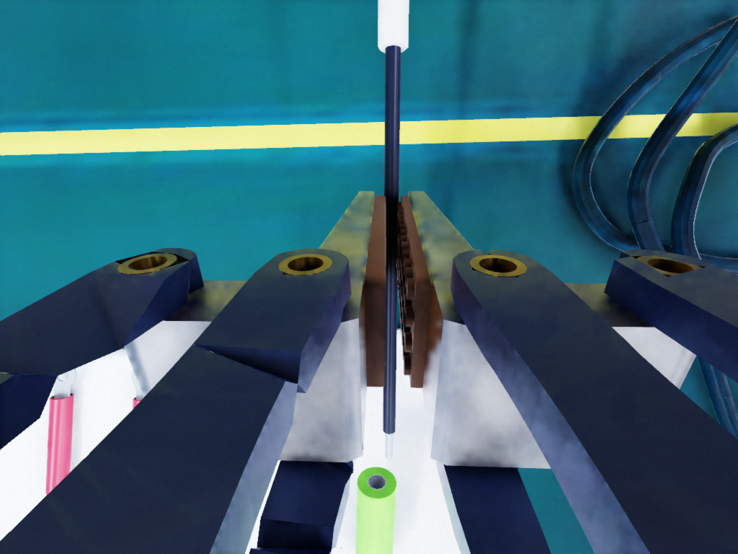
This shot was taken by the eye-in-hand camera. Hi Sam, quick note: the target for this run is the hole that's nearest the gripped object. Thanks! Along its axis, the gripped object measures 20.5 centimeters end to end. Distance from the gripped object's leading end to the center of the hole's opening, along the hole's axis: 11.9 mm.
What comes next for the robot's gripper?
Move the gripped object 4 mm to the left and 2 mm away from the viewer. Then slide it straight in.
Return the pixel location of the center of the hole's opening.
(376, 481)
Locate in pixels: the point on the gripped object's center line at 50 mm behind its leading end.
(390, 310)
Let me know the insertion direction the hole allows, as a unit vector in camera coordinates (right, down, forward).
[-0.03, 0.97, 0.24]
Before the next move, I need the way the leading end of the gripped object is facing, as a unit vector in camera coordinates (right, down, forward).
[0.00, 0.98, 0.22]
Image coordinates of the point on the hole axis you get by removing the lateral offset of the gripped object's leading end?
(378, 451)
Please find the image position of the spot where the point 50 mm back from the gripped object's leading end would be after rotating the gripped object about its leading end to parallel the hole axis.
(395, 311)
